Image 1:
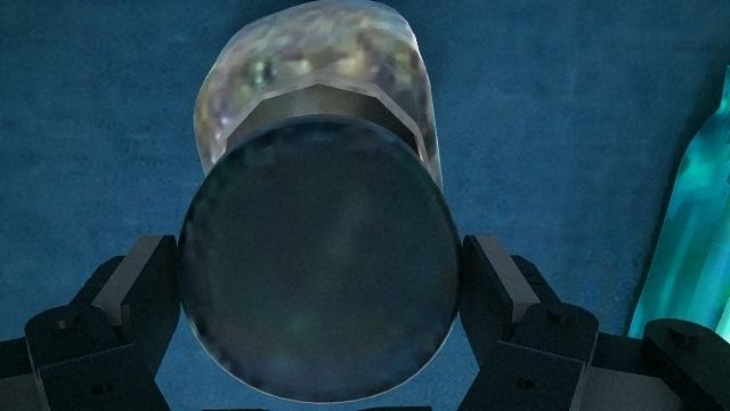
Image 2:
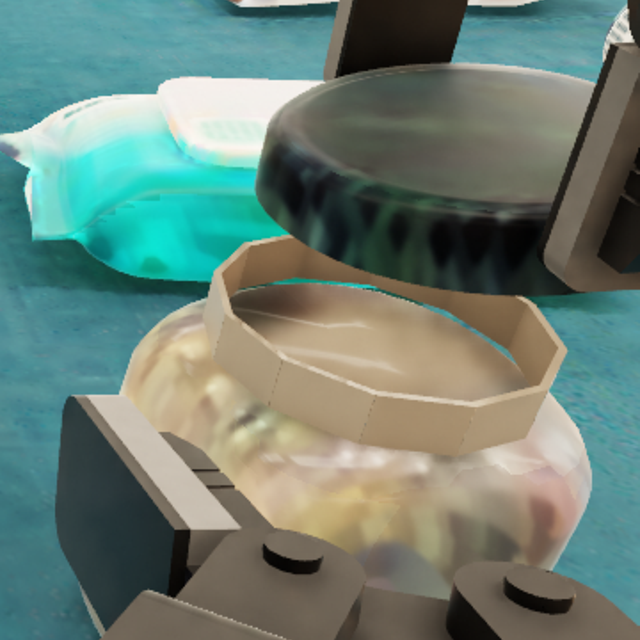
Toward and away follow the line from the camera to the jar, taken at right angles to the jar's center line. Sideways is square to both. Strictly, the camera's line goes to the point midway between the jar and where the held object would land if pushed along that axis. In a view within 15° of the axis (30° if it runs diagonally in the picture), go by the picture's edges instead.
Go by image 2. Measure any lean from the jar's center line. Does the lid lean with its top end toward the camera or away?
toward
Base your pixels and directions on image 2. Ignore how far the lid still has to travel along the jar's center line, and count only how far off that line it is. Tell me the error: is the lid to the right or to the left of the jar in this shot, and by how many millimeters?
To the right, 5 millimeters
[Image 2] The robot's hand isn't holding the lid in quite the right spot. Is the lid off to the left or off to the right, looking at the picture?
It's off to the right.
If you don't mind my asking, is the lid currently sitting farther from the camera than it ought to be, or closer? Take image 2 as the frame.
farther
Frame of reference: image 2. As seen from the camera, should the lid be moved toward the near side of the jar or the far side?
near
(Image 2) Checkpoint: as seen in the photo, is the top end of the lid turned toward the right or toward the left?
left
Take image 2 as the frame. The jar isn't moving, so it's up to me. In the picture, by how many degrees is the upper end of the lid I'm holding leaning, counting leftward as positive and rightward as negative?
3.9°
